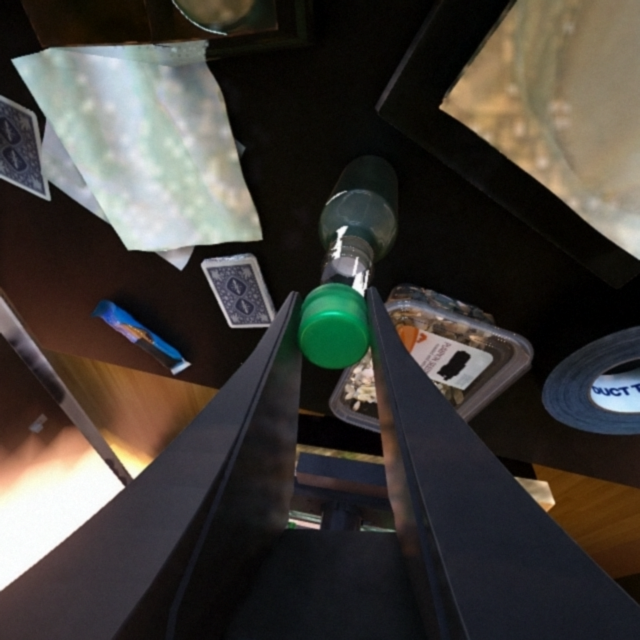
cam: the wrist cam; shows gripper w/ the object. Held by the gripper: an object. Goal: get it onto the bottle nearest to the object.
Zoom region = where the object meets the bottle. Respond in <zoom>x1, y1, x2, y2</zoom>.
<zoom>280, 230, 430, 380</zoom>
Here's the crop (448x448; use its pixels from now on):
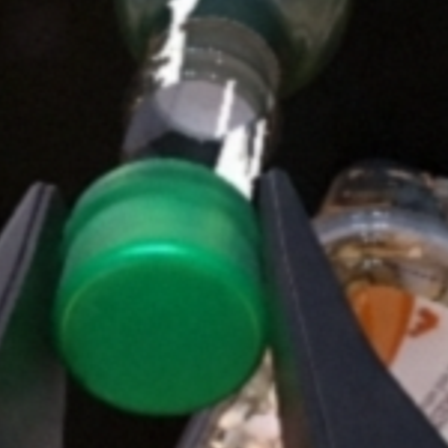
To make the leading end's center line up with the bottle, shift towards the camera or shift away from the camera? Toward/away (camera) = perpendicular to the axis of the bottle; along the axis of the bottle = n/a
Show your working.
Leading end at (163, 245), bottle at (184, 184)
Gap along the axis ≈ 17.8 mm
Pushed straight on, it lands at (183, 171)
Its miss has a component of 12.7 px towards the camera
Scale that way ≈ 5.71 px/mm
Offset = 12.7 / 5.71 = 2.2 mm
Answer: Away
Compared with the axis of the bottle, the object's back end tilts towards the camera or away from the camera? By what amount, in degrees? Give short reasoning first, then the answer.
Leading end at (163, 245)
10 mm back along its center line: (161, 290)
If it were straight, that would be at (151, 295)
The difference has a component of 7.0 px towards the camera
At about 6.17 px/mm, that's 7.0 / 6.17 = 1.1 mm
Its back end leans asin(1.1 / 10) = 6° that way, so its leading end points away from the camera
Answer: 6° towards
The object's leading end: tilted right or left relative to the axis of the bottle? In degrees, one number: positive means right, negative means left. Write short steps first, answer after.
Leading end at (163, 245)
10 mm back along its center line: (161, 290)
If it were straight, that would be at (151, 295)
The difference has a component of 9.0 px right
At about 8.25 px/mm, that's 9.0 / 8.25 = 1.1 mm
Its back end leans asin(1.1 / 10) = 6° that way, so its leading end points left
Answer: -6
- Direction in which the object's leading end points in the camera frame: [0.07, -0.56, 0.83]
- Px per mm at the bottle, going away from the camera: 5.7
